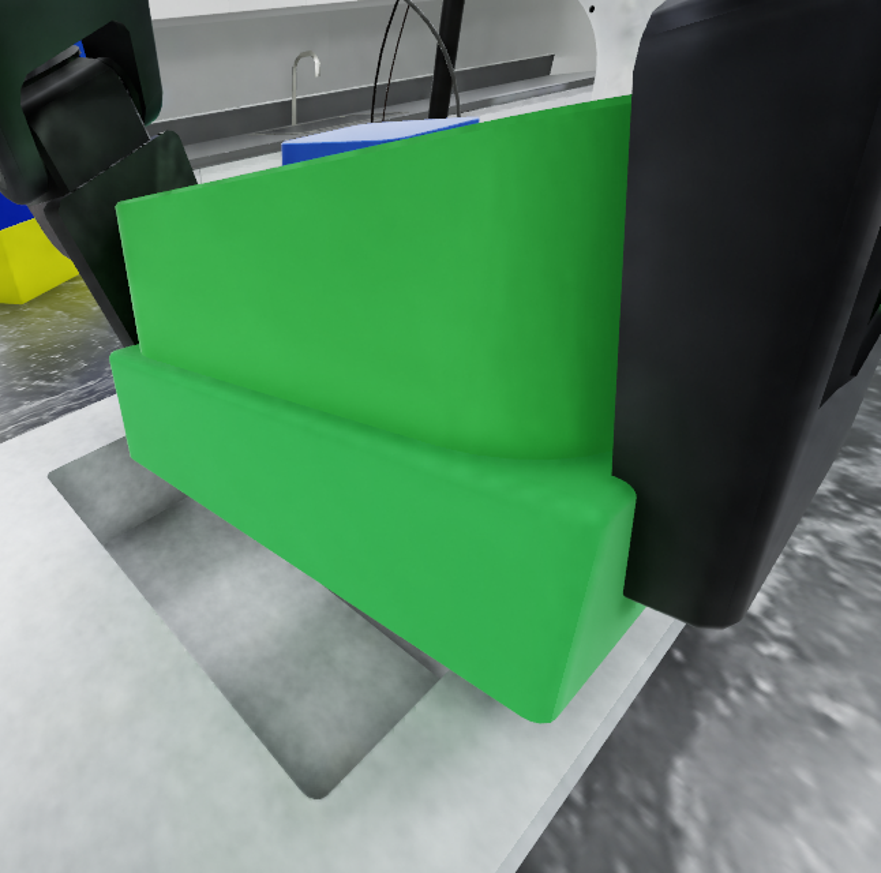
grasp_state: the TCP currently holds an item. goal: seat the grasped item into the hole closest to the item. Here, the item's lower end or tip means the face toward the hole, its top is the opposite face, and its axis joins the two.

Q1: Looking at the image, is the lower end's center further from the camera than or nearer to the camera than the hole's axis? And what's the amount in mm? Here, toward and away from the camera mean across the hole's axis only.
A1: Nearer, 0.3 mm

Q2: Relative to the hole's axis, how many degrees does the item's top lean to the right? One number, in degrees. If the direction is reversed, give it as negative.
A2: -2

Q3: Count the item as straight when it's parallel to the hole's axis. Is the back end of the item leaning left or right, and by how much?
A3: Left, 2°

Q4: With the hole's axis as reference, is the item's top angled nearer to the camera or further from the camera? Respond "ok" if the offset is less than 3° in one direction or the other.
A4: Further

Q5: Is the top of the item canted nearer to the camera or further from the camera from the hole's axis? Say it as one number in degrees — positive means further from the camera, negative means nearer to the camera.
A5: 10

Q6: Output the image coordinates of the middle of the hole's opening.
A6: [227, 524]

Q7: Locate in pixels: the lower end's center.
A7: [337, 488]

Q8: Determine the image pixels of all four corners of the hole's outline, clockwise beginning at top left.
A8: [44, 474], [190, 404], [514, 603], [314, 808]

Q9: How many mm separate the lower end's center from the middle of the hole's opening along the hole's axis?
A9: 7.3 mm

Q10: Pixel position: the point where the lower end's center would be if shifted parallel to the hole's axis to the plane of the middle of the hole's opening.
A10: [335, 527]
